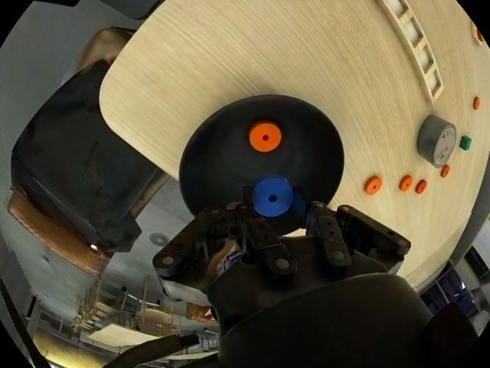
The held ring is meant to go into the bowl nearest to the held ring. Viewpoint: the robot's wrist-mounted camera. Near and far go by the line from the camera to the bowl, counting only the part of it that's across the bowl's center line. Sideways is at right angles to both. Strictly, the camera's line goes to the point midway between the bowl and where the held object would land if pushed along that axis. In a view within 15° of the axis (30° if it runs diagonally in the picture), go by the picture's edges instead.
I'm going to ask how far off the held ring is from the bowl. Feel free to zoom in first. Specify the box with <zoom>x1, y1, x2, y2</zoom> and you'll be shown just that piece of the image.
<zoom>160, 68, 460, 368</zoom>
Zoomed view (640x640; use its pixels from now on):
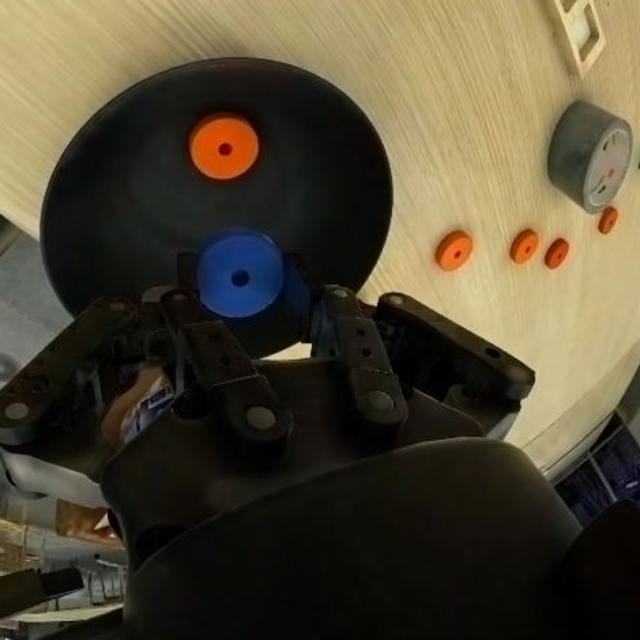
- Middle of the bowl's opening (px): (229, 248)
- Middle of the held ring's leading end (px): (236, 267)
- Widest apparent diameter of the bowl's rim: 352 px
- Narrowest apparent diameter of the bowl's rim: 293 px
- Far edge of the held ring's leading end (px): (249, 303)
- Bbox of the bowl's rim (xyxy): [45, 63, 389, 366]
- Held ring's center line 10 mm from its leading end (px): (240, 278)
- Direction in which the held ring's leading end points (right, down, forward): [-0.04, -0.37, 0.93]
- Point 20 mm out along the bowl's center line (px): (239, 275)
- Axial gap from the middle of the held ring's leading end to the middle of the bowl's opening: 16.3 mm
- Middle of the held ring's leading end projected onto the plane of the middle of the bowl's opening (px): (228, 246)
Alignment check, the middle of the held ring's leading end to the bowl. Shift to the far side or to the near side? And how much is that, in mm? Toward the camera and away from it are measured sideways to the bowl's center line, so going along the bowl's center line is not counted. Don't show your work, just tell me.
1.7 mm to the far side
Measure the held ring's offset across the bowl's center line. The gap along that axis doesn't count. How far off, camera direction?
1.7 mm too close to the camera.
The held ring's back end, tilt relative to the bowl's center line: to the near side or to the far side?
Near side
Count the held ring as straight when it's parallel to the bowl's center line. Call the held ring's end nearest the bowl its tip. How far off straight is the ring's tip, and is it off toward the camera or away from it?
13°, away from the camera
